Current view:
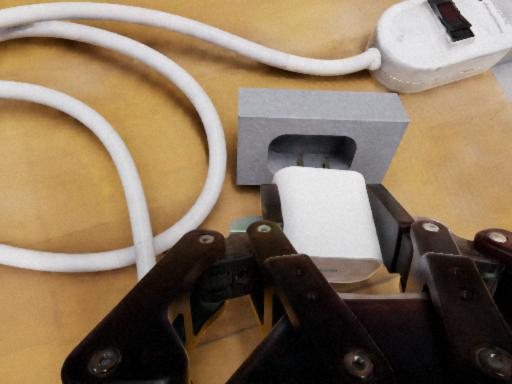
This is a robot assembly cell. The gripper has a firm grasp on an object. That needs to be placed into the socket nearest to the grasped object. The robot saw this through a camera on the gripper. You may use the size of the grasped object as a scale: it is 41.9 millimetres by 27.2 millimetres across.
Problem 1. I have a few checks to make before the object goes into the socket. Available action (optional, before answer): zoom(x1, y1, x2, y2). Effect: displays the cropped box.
zoom(160, 70, 410, 320)
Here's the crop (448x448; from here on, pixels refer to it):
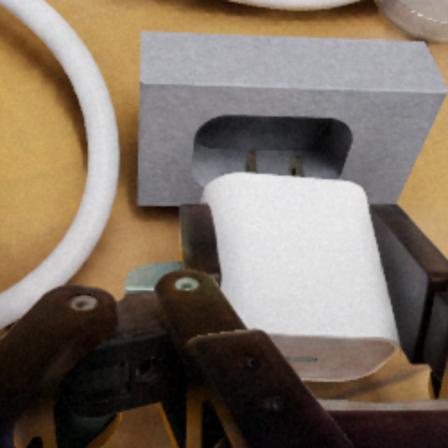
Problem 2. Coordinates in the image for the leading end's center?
(271, 158)
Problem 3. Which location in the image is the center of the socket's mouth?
(270, 156)
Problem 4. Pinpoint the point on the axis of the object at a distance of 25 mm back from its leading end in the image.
(282, 235)
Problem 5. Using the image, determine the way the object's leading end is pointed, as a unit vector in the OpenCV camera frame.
[-0.02, -0.83, 0.55]
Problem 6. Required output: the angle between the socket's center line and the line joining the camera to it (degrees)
44°
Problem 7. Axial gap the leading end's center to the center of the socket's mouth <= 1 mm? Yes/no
Yes
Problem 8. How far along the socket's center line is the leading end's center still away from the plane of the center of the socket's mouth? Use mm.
0.4 mm
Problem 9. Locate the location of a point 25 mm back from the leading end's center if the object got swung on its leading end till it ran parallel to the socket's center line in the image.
(284, 227)
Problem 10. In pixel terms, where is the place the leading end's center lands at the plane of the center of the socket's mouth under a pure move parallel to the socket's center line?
(271, 157)
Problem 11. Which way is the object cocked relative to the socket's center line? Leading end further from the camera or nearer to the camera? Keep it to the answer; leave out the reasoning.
Nearer
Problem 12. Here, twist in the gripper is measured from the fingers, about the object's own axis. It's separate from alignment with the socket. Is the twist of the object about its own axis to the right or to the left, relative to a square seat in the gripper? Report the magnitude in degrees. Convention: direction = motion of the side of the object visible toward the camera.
Right, 8°
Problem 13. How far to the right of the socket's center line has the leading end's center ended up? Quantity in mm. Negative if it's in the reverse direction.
0.3
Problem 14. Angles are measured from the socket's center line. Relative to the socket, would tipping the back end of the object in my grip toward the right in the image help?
Yes
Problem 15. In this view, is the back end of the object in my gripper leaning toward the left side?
Yes
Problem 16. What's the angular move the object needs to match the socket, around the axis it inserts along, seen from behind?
6 degrees counterclockwise
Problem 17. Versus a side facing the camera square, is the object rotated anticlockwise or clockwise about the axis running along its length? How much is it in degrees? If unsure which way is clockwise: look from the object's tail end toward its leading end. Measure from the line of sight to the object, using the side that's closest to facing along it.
Clockwise, 21°
